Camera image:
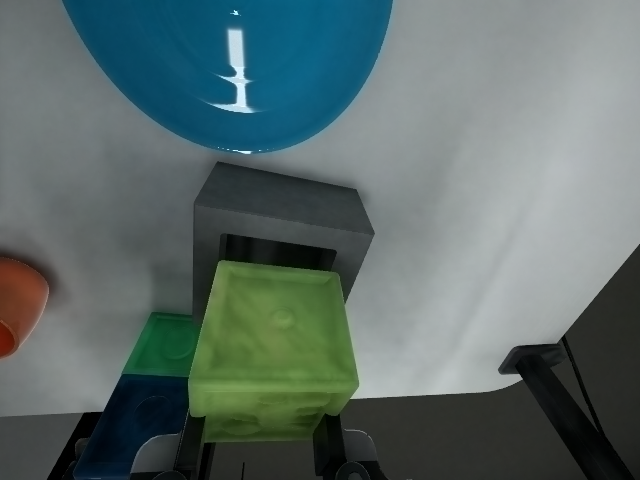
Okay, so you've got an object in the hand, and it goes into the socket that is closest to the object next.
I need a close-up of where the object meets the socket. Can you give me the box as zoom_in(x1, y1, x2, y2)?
zoom_in(110, 150, 440, 480)
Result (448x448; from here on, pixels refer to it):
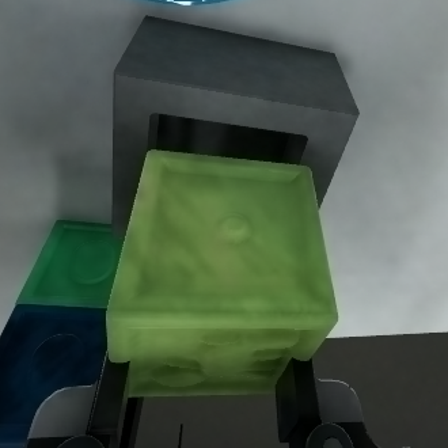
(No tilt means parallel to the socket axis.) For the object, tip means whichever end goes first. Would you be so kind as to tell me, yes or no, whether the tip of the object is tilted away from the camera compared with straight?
No
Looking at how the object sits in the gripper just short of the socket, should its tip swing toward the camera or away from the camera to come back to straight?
Its tip should swing 5° away from the camera.
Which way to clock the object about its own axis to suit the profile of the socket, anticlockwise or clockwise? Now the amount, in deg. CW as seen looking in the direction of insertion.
Clockwise, 1 degree
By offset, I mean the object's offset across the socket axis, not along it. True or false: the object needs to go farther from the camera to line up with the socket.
False
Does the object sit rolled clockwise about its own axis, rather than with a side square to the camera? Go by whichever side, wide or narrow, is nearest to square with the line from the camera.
Yes
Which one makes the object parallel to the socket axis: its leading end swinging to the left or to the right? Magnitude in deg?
Right, 1 degree
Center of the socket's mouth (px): (220,181)
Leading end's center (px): (221,206)
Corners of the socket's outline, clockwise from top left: (149,111), (309,136), (274,235), (141,222)
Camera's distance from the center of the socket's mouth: 15.9 cm
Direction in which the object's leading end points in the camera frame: [-0.09, -0.65, 0.76]
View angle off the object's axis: 52 degrees
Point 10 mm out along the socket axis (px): (218,200)
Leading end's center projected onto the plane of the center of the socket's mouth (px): (222,187)
